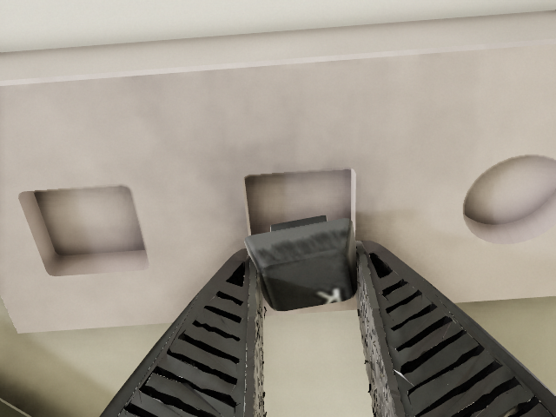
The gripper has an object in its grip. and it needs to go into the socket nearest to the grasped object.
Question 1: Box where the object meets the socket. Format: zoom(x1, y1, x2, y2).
zoom(160, 150, 400, 390)
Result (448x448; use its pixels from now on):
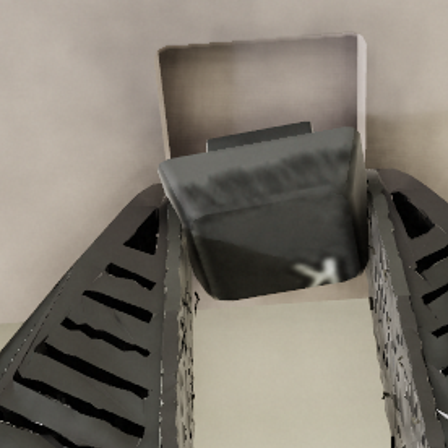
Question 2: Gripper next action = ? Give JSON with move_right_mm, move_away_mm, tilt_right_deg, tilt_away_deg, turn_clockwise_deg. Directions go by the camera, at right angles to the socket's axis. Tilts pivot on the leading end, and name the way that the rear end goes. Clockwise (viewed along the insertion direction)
{"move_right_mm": 0.1, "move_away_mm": -2.0, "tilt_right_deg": -1, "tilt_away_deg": -9, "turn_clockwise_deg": 8}
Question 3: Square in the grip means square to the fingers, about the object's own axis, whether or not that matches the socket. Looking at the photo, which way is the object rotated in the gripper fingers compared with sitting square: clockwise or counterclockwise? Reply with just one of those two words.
counterclockwise
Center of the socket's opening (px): [263, 125]
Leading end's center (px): [266, 165]
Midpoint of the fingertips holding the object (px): [273, 192]
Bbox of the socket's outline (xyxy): [152, 31, 366, 209]
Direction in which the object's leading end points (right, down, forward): [-0.07, -0.70, 0.71]
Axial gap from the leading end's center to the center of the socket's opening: 3.7 mm
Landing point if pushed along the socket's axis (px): [264, 141]
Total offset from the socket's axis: 2.0 mm
